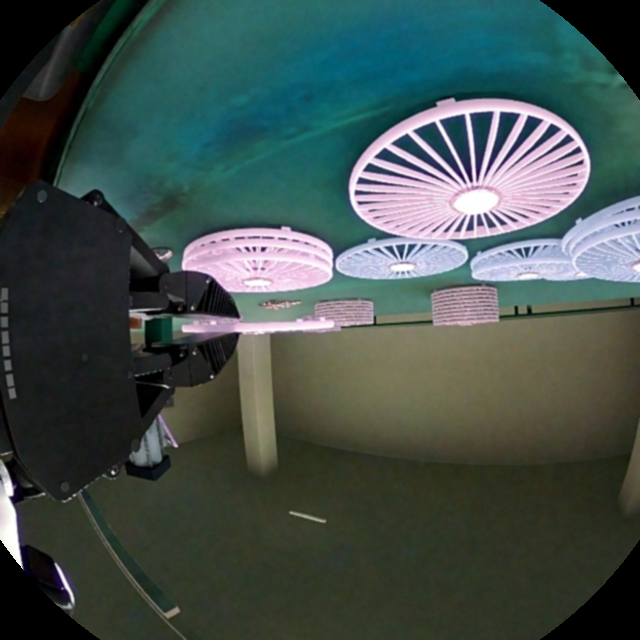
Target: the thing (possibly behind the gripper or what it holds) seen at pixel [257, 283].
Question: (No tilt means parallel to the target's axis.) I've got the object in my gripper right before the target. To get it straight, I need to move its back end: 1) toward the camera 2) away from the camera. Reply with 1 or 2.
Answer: 1
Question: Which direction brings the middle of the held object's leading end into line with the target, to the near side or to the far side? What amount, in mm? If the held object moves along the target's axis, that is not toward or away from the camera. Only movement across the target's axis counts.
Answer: Unclear from this view: probably between 12.0 mm to the near side and 8.0 mm to the far side. A closer look or another angle would help.
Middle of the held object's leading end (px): (257, 319)
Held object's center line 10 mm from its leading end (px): (258, 330)
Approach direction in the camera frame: [-0.04, -1.00, 0.06]
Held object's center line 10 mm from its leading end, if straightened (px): (258, 330)
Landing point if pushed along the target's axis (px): (257, 283)
